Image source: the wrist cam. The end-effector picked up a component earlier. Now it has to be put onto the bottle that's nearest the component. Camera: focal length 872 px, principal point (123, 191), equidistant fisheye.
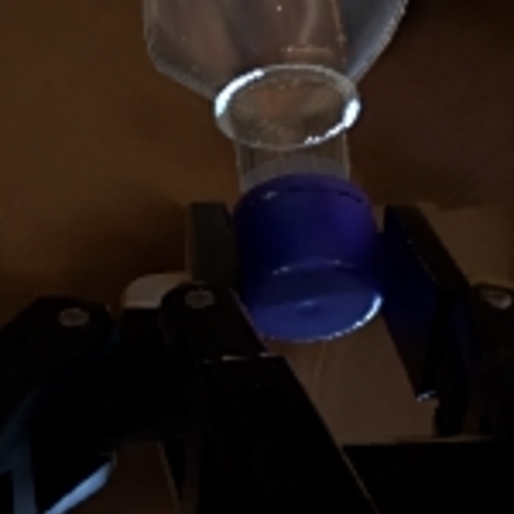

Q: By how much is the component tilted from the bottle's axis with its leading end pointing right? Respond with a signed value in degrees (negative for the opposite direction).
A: -1
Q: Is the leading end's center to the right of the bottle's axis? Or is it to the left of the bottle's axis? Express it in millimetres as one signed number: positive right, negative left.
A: 0.4
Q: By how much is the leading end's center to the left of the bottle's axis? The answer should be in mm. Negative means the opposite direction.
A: -0.4
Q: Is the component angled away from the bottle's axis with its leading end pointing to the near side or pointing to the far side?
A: far side
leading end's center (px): (300, 217)
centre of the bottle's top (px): (294, 183)
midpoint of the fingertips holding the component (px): (304, 243)
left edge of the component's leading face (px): (228, 225)
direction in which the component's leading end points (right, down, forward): [0.04, -0.77, 0.64]
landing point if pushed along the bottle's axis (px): (296, 182)
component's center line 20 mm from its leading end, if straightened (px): (308, 308)
